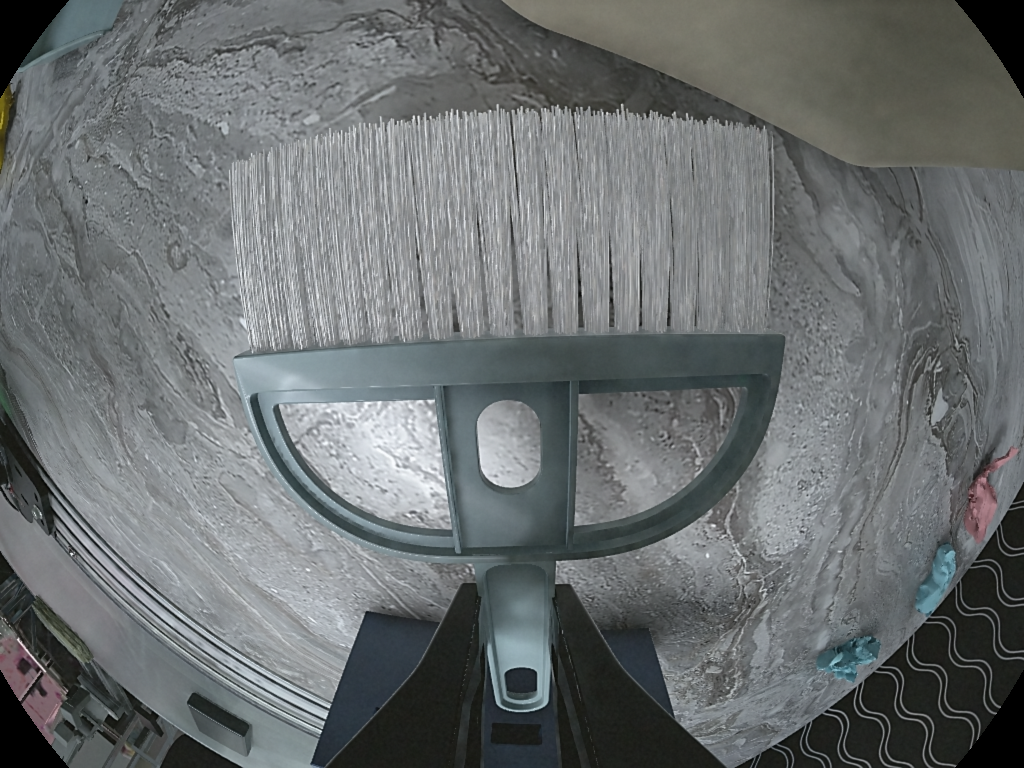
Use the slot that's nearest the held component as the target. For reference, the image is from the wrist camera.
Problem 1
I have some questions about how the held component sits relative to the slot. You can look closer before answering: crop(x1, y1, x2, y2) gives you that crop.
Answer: crop(390, 548, 610, 768)
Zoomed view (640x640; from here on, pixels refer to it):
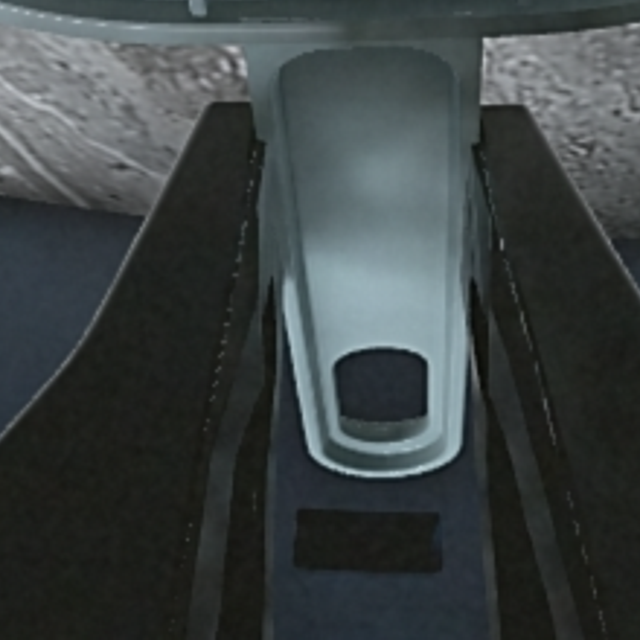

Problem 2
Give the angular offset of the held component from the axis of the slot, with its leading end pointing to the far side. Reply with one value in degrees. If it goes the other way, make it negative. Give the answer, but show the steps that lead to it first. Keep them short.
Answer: Leading end at (387,452)
50 mm back along its center line: (366,220)
If it were straight, that would be at (438,208)
The difference has a component of 21.6 px to the near side
At about 8.4 px/mm, that's 21.6 / 8.4 = 2.6 mm
Its tail end leans asin(2.6 / 50) = 3° that way, so its leading end points to the far side
Final answer: 3

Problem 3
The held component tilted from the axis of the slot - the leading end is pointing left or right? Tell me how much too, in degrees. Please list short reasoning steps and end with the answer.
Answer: Leading end at (387,452)
50 mm back along its center line: (366,220)
If it were straight, that would be at (438,208)
The difference has a component of 68.1 px left
At about 11.34 px/mm, that's 68.1 / 11.34 = 6.0 mm
Its tail end leans asin(6.0 / 50) = 7° that way, so its leading end points right
Final answer: right, 7°

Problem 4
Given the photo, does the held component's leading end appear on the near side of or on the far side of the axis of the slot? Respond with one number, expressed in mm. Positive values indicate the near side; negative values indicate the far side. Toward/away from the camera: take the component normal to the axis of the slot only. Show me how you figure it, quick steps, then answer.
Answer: Leading end at (387,452), slot at (368,541)
Gap along the axis ≈ 25.6 mm
Pushed straight in, it lands at (369,530)
Its miss has a component of 11.2 px to the far side
Scale that way ≈ 6.22 px/mm
Offset = 11.2 / 6.22 = 1.8 mm
Final answer: -1.8
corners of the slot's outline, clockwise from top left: (295,507), (441,512), (443,572), (292,568)
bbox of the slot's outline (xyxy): [292, 507, 443, 572]
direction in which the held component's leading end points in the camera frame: [0.05, 0.94, 0.33]
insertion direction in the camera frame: [-0.07, 0.95, 0.31]
